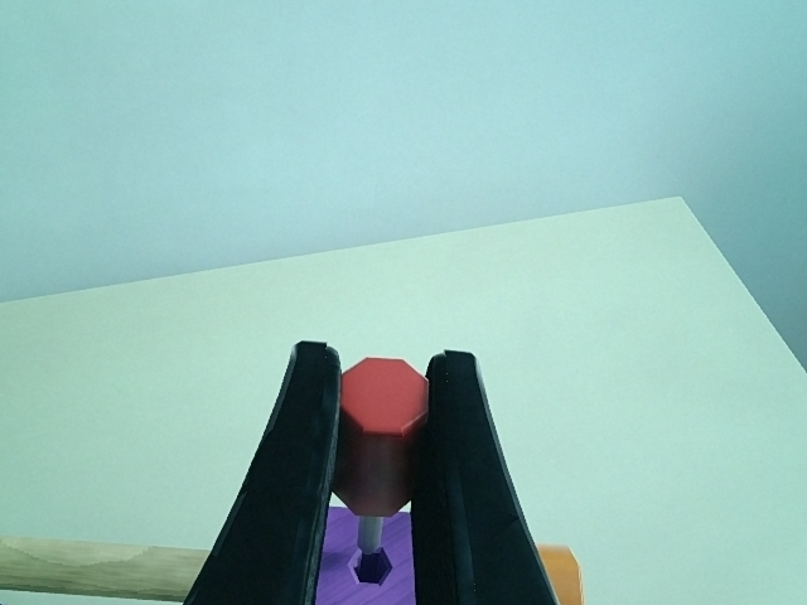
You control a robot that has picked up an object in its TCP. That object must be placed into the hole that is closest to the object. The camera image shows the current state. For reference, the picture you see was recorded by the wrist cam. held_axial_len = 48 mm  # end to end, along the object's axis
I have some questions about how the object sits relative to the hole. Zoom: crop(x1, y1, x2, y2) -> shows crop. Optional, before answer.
crop(280, 455, 430, 605)
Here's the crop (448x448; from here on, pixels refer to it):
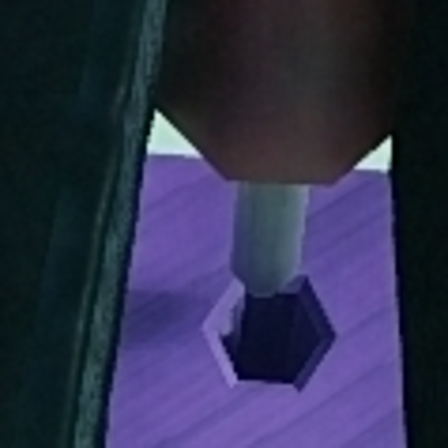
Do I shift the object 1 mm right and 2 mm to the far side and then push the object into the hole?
No. That move goes the wrong way. Tilt the object's top 3.8 deg to the near side, pivoting on its leading end. Shift the object 1 mm right and 2 mm to the near side. Then guide it straight in.
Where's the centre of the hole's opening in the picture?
(269, 330)
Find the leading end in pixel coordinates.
(262, 281)
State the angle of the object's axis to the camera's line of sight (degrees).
25.2 deg
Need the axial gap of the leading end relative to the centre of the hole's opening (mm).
3 mm
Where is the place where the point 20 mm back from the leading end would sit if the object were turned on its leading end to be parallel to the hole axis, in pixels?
(282, 140)
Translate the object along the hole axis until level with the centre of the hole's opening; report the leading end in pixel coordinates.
(259, 301)
